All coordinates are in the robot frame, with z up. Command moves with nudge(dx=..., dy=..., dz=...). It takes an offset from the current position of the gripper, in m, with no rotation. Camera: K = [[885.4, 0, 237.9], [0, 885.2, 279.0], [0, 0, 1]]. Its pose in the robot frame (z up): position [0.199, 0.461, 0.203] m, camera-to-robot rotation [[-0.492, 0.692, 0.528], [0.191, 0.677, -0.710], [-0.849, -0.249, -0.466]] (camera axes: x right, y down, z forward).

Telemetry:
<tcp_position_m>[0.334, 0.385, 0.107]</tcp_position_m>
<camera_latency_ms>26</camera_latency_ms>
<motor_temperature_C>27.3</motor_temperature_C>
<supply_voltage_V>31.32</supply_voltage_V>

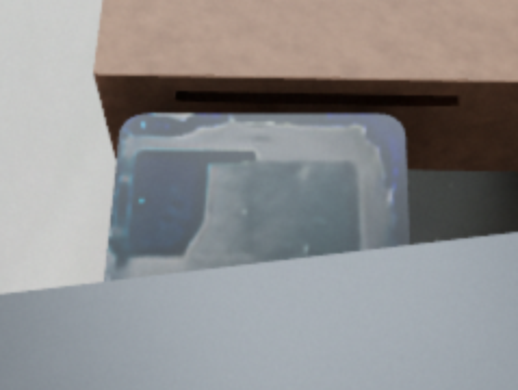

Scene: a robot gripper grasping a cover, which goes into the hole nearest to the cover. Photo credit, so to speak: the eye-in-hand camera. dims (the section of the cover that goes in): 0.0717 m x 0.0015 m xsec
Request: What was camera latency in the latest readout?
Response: 26 ms
